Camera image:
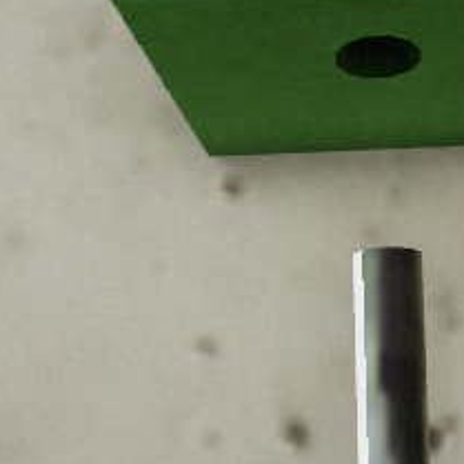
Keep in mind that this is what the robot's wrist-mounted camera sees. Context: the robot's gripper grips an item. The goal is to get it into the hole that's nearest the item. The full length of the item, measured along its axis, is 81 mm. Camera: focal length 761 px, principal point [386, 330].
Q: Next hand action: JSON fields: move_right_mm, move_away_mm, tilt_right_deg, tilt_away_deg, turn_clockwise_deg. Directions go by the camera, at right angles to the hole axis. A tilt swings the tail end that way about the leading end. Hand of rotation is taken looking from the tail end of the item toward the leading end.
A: {"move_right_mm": 0.0, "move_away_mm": -0.6, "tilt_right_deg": 1, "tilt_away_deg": 0, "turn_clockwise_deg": 0}
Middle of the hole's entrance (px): [378, 58]
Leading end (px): [387, 255]
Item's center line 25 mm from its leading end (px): [393, 447]
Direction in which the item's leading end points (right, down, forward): [-0.03, -0.99, 0.13]
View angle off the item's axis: 77°
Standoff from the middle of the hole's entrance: 27.1 mm
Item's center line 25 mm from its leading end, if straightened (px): [396, 447]
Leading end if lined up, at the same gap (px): [387, 254]
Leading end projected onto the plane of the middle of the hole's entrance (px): [378, 60]
